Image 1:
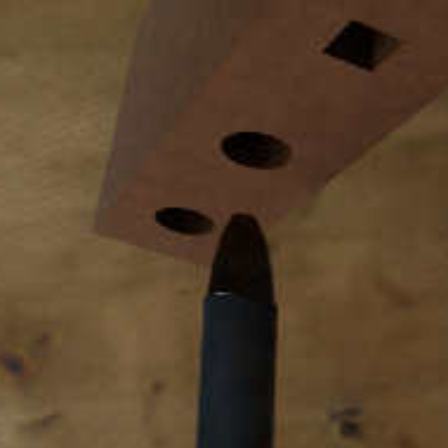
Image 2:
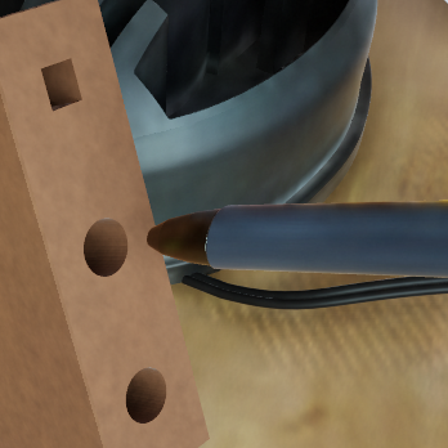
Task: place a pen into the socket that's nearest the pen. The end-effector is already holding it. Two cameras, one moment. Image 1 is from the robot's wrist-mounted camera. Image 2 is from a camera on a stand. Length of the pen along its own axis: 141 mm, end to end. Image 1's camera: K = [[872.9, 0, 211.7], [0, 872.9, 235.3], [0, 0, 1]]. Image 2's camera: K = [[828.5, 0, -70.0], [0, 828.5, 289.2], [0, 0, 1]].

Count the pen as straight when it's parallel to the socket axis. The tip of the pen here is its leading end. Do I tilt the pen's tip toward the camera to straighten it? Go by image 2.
No.

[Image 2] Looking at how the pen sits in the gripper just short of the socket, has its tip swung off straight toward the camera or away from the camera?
Its tip has swung 9° toward the camera.

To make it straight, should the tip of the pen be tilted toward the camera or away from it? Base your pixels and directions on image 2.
The tip should be tilted 9° away from the camera.

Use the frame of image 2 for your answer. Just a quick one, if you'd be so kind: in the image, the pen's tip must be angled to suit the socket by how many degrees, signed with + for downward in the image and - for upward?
+2°

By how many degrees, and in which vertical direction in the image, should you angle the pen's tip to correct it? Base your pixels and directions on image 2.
2° down

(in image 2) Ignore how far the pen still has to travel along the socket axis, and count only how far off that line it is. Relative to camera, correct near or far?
Far

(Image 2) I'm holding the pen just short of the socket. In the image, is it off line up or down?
up

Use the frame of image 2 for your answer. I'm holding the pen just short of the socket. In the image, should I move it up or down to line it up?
down
